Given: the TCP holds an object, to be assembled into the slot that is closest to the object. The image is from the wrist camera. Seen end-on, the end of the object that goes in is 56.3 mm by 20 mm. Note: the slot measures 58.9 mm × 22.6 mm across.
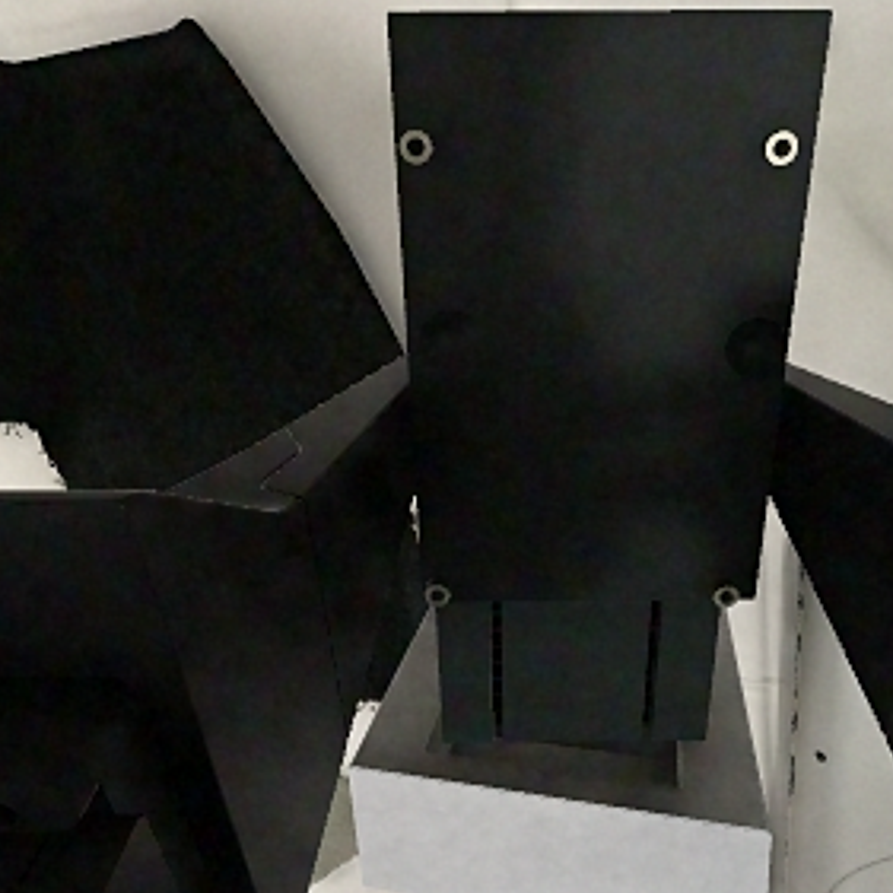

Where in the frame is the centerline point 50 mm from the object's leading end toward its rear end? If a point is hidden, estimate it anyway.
x=575, y=511

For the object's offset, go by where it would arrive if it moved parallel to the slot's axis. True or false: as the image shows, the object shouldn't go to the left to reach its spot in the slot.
False

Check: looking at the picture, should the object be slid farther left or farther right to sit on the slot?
Farther left

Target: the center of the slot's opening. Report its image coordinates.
x=555, y=727

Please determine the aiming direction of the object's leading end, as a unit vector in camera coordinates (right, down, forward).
[0.01, 0.95, 0.30]

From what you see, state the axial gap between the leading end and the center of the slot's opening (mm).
12.5 mm

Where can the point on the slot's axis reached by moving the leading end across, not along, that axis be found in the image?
x=554, y=684

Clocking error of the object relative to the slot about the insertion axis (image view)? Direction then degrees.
CCW 12 deg

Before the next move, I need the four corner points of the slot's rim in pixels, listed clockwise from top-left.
x=452, y=678, x=678, y=705, x=684, y=789, x=424, y=751

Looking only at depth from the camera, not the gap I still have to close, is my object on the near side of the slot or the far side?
It's on the near side.

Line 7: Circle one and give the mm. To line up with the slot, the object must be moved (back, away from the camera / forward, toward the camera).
Back, away from the camera, 5.1 mm

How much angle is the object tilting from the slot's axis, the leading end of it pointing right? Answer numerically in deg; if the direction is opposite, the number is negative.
-2

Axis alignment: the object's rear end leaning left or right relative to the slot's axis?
Right

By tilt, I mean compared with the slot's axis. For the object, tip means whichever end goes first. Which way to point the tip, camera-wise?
Toward the camera.

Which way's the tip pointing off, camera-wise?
Away from the camera.

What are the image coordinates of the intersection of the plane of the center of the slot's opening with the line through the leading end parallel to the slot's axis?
x=571, y=746

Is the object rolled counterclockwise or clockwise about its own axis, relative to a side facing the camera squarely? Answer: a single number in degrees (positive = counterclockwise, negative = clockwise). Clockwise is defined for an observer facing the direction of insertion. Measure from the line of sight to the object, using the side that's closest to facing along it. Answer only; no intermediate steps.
7

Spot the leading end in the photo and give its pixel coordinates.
x=570, y=701

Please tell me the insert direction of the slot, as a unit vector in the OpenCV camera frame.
[0.04, 0.97, 0.23]
